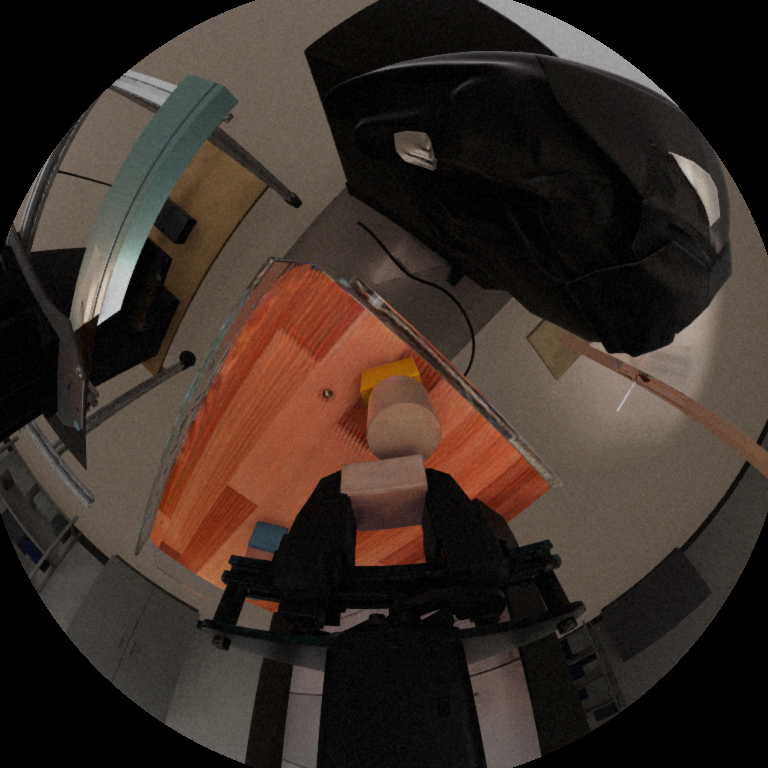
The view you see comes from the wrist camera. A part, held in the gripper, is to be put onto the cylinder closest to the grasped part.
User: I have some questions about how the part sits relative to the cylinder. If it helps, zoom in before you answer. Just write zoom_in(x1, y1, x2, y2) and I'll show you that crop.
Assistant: zoom_in(240, 360, 450, 570)
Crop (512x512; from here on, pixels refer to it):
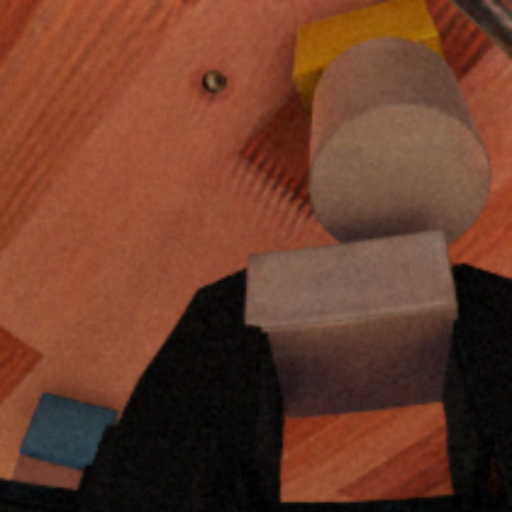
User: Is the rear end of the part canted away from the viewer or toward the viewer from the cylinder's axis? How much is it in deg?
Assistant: away, 12°
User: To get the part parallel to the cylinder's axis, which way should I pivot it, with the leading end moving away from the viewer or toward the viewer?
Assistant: away
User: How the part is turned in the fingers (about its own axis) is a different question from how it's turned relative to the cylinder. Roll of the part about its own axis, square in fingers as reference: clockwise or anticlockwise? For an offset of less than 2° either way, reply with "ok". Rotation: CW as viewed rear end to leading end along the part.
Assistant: anticlockwise
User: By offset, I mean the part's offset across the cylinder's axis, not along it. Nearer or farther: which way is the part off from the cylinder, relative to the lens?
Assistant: Farther
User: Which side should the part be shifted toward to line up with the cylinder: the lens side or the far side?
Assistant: the lens side
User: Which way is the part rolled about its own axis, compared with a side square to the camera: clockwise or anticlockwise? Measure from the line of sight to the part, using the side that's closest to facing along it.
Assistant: anticlockwise
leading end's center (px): x=357, y=296
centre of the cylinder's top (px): x=401, y=188
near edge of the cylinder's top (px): x=394, y=104
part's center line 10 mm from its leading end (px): x=360, y=346
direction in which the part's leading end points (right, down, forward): [-0.05, -0.55, 0.83]
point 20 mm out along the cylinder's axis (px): x=414, y=268
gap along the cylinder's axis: 4 mm
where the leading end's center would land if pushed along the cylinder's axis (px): x=356, y=279
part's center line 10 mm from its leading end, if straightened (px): x=359, y=338
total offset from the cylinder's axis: 20 mm
